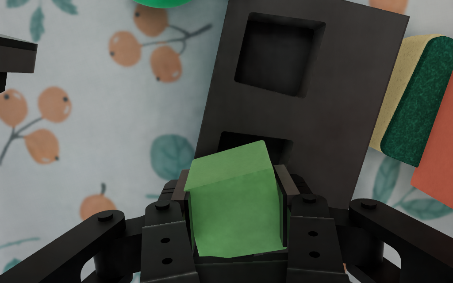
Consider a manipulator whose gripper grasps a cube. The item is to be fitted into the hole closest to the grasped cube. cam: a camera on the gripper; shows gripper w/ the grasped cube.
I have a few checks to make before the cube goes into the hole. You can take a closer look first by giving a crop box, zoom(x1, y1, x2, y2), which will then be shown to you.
zoom(170, 80, 360, 270)
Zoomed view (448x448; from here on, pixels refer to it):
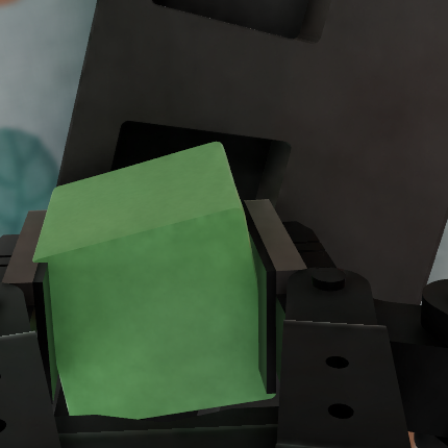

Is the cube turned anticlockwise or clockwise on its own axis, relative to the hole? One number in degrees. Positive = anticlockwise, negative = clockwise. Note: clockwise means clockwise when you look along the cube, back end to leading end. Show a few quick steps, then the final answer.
Across its leading end, its midline runs from (66, 252) to (235, 221)
Matched to the hole, that would run from (66, 219) to (233, 254)
So it's rolled about 24° anticlockwise
Final answer: 24

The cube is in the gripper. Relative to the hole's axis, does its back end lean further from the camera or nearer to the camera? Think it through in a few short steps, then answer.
Leading end at (150, 237)
30 mm back along its center line: (156, 299)
If it were straight, that would be at (153, 287)
The difference has a component of 12.7 px further from the camera
At about 5.23 px/mm, that's 12.7 / 5.23 = 2.4 mm
Its back end leans asin(2.4 / 30) = 5° that way, so its leading end points nearer to the camera
Final answer: further

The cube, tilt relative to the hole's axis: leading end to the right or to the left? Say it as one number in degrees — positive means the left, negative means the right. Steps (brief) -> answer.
Leading end at (150, 237)
30 mm back along its center line: (156, 299)
If it were straight, that would be at (153, 287)
The difference has a component of 1.3 px to the right
At about 5.51 px/mm, that's 1.3 / 5.51 = 0.2 mm
Its back end leans asin(0.2 / 30) = 0° that way
Final answer: 0

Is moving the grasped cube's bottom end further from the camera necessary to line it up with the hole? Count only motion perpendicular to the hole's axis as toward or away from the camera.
no

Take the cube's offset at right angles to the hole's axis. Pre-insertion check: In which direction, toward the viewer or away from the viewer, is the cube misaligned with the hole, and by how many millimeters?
Away from the viewer, 3.7 mm

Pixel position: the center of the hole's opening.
(189, 205)

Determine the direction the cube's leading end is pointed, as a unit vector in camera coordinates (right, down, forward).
[-0.01, -0.26, 0.96]

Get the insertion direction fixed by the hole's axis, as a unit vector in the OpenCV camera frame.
[0.01, -0.19, 0.98]

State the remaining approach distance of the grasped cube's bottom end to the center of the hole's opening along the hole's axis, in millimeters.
7.9 mm

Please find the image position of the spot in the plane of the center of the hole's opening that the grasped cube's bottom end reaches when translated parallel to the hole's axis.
(150, 226)

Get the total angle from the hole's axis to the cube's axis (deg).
5
